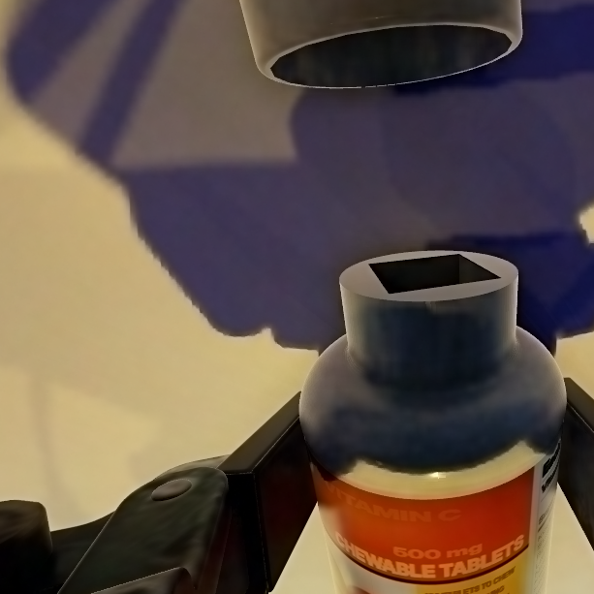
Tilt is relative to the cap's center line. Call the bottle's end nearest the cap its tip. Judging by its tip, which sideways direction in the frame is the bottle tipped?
Right
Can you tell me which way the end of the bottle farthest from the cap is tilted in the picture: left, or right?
Left
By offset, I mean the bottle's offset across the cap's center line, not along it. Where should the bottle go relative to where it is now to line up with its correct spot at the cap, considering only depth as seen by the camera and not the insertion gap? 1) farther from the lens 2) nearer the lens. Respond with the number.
2
